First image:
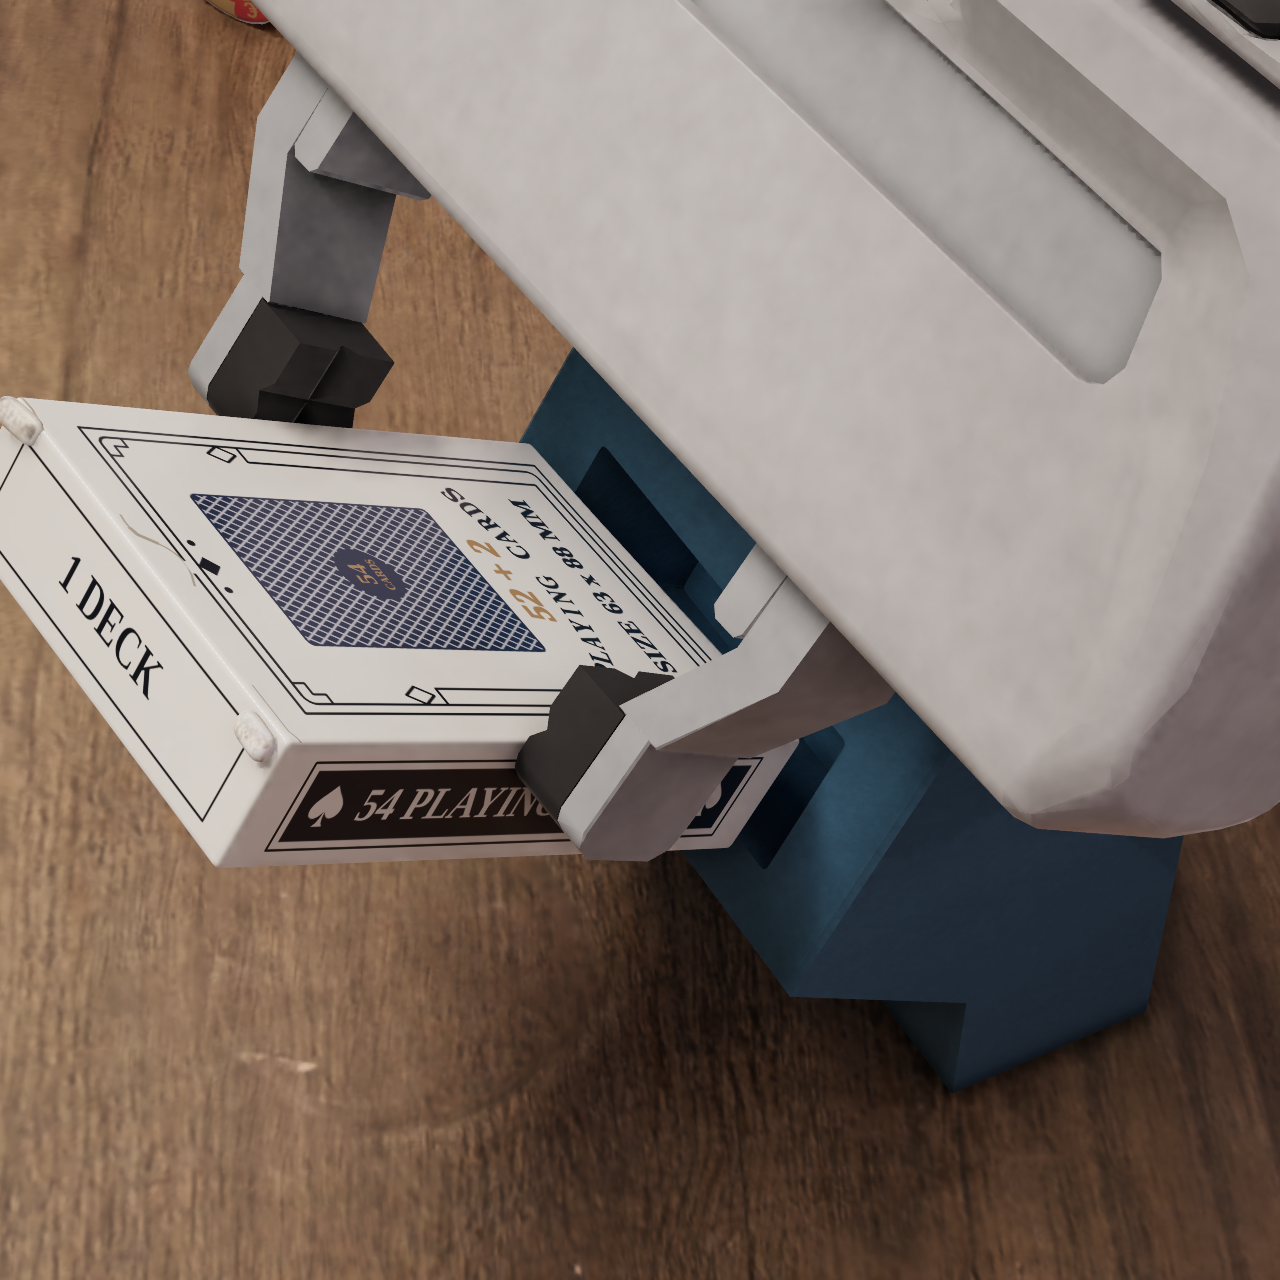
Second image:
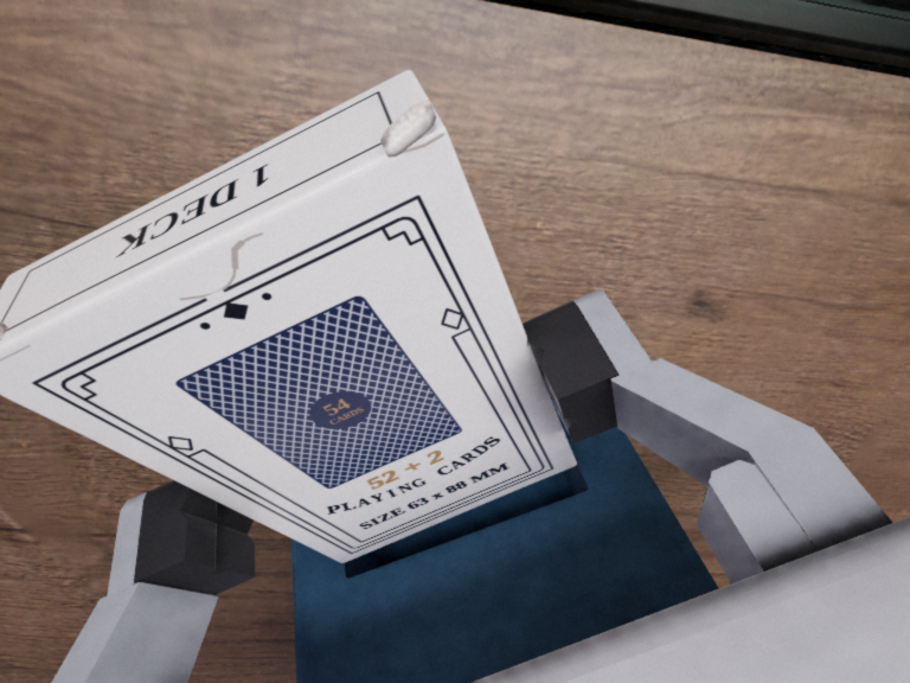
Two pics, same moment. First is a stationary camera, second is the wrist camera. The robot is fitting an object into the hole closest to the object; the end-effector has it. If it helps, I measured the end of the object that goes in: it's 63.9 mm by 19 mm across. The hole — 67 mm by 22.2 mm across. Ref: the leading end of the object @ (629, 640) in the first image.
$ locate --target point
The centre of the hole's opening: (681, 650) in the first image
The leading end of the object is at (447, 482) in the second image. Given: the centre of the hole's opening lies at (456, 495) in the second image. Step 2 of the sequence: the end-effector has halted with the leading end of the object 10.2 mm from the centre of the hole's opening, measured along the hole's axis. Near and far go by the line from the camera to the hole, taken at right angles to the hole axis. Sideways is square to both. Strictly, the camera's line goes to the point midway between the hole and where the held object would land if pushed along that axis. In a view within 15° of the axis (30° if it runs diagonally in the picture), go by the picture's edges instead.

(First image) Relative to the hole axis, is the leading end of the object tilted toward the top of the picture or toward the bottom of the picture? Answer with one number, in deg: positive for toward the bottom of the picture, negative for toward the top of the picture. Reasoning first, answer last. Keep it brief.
Leading end at (629, 640)
50 mm back along its center line: (360, 632)
If it were straight, that would be at (333, 602)
The difference has a component of 26.5 px toward the bottom of the picture
At about 8.01 px/mm, that's 26.5 / 8.01 = 3.3 mm
Its rear end leans asin(3.3 / 50) = 4° that way, so its leading end points toward the top of the picture
Answer: -4

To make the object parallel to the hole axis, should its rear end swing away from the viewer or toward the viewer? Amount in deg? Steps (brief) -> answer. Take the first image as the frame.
If it were straight, the object would be seen about 48° from end-on
It's seen about 42° from end-on
Its rear end leans 48 - 42 = 6° toward the viewer, so its leading end points away from the viewer
Answer: away, 6 degrees

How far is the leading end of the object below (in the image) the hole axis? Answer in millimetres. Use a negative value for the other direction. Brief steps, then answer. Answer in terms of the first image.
Leading end at (629, 640), hole at (681, 650)
Gap along the axis ≈ 10.2 mm
Pushed straight in, it lands at (684, 647)
Its miss has a component of 3.1 px toward the top of the picture
Scale that way ≈ 7.28 px/mm
Offset = 3.1 / 7.28 = 0.4 mm
Answer: -0.4

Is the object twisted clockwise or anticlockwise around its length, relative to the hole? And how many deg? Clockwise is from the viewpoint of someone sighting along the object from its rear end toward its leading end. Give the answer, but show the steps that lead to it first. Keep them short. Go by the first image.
Across its leading end, its midline runs from (595, 693) to (663, 585)
Matched to the hole, that would run from (596, 694) to (662, 585)
So it's rolled about 1° clockwise
Answer: clockwise, 1 degree

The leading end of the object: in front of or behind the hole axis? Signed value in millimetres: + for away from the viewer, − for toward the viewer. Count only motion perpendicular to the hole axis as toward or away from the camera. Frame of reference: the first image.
-0.6

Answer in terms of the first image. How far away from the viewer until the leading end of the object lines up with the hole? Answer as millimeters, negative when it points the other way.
0.6
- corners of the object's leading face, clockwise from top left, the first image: (532, 441), (804, 740), (731, 850), (469, 548)
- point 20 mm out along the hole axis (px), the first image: (571, 636)
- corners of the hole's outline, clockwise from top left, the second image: (337, 501), (555, 421), (589, 489), (345, 579)
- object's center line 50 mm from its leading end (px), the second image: (351, 380)
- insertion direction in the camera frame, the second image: [0.22, 0.64, 0.74]
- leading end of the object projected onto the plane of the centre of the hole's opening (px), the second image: (456, 498)
